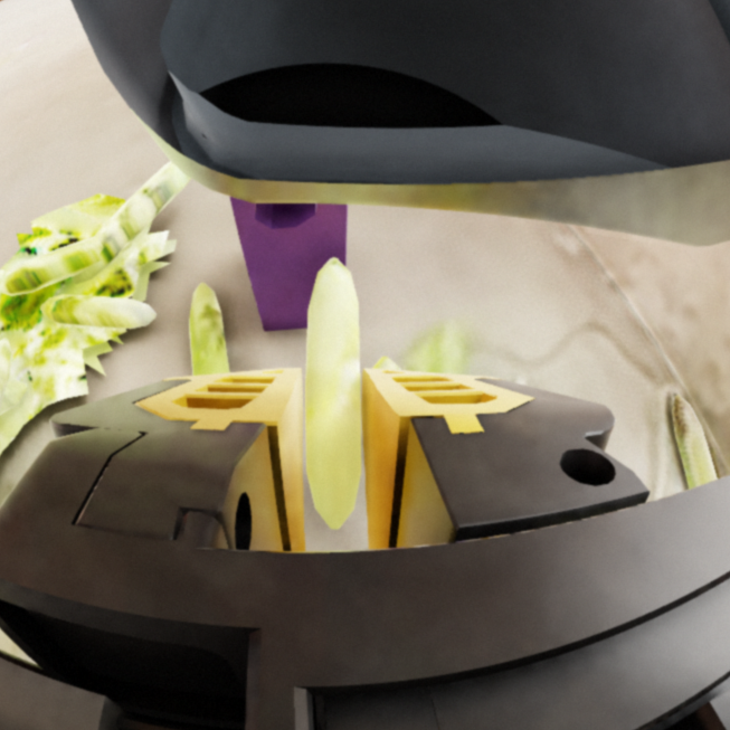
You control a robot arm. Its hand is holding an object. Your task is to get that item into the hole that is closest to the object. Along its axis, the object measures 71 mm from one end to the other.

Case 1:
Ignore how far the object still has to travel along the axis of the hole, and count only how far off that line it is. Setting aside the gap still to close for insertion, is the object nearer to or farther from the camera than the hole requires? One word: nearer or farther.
farther
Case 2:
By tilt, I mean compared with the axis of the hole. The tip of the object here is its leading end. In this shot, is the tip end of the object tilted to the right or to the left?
It's tilted to the right.
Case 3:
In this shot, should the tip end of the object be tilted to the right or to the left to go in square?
It should be tilted to the left.
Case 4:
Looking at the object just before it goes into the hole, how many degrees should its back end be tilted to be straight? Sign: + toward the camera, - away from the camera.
+14°
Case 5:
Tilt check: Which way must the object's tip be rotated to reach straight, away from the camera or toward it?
The tip must be rotated 14° away from the camera.
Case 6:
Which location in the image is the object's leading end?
(333, 258)
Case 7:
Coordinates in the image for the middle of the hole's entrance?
(285, 207)
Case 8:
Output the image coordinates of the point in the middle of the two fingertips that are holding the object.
(332, 385)
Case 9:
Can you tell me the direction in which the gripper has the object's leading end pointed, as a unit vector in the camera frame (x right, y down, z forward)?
[-0.03, -0.95, 0.30]
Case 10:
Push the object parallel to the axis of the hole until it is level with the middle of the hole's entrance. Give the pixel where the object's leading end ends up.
(331, 240)
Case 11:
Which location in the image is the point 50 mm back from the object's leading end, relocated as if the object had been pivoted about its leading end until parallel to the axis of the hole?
(354, 433)
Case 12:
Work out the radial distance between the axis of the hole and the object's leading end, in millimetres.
18.4 mm
